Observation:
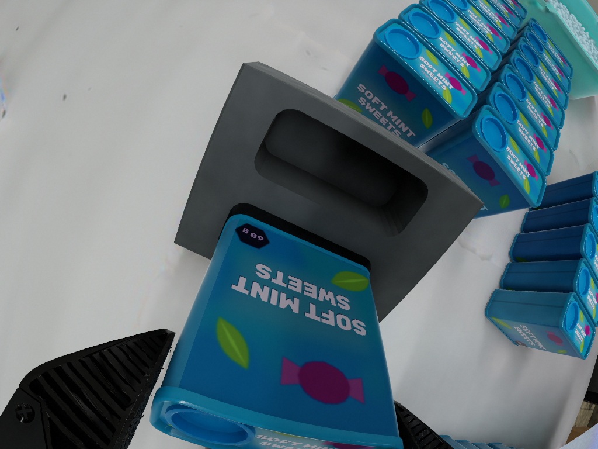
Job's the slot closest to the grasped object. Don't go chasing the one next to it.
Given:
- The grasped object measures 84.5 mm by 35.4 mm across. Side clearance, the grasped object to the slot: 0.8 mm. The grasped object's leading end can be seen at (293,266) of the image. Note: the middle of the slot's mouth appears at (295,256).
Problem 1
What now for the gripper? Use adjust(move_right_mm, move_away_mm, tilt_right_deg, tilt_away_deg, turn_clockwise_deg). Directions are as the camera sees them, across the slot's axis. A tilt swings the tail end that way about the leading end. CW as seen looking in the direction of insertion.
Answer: adjust(0.7, -1.9, -1, 1, 1)
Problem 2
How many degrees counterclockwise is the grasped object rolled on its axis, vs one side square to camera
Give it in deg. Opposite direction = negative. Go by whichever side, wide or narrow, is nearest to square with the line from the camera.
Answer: -22
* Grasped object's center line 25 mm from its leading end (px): (290,297)
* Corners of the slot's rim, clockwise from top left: (236,197), (377,262), (343,303), (213,249)
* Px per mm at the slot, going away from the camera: 1.4
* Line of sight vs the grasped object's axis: 38 degrees
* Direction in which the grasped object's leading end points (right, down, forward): [0.03, -0.50, 0.86]
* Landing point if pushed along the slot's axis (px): (293,259)
